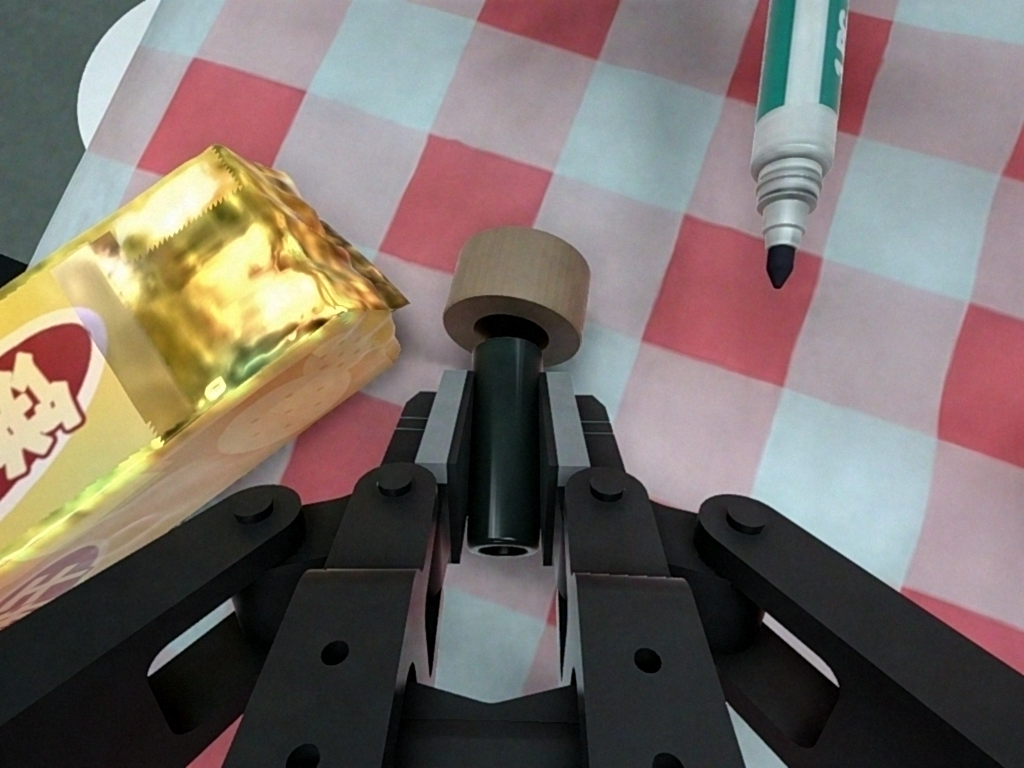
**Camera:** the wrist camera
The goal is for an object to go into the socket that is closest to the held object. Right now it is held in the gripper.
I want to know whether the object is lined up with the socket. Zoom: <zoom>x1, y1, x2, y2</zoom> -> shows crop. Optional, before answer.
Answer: <zoom>310, 280, 660, 630</zoom>
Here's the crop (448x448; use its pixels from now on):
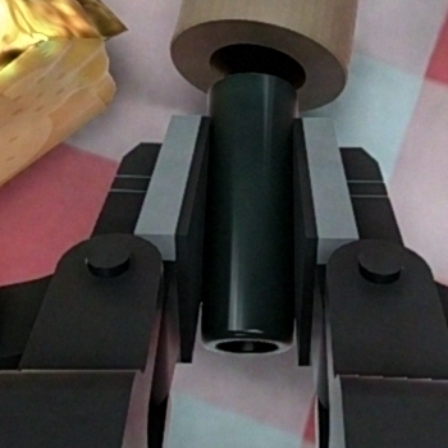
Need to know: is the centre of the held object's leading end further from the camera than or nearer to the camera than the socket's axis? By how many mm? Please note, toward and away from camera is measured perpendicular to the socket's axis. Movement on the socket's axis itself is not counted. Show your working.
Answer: Leading end at (252, 96), socket at (257, 71)
Gap along the axis ≈ 5.1 mm
Pushed straight in, it lands at (257, 71)
Its miss has a component of 0.6 px further from the camera
Scale that way ≈ 2.69 px/mm
Offset = 0.6 / 2.69 = 0.2 mm
Answer: 0.2 mm further
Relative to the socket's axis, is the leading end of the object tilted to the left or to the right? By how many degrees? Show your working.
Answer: Leading end at (252, 96)
30 mm back along its center line: (249, 257)
If it were straight, that would be at (219, 258)
The difference has a component of 28.8 px to the right
At about 6.26 px/mm, that's 28.8 / 6.26 = 4.6 mm
Its rear end leans asin(4.6 / 30) = 9° that way, so its leading end points to the left
Answer: 9 degrees left
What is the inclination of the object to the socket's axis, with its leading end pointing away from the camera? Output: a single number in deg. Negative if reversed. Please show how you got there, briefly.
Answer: If it were straight, the object would be seen about 63° from end-on
It's seen about 58° from end-on
Its rear end leans 63 - 58 = 5° nearer to the camera, so its leading end points further from the camera
Answer: 5
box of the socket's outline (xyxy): [209, 43, 305, 95]
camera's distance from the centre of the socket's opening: 12.3 cm
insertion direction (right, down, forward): [0.18, -0.89, 0.41]
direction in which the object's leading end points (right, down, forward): [0.02, -0.88, 0.48]
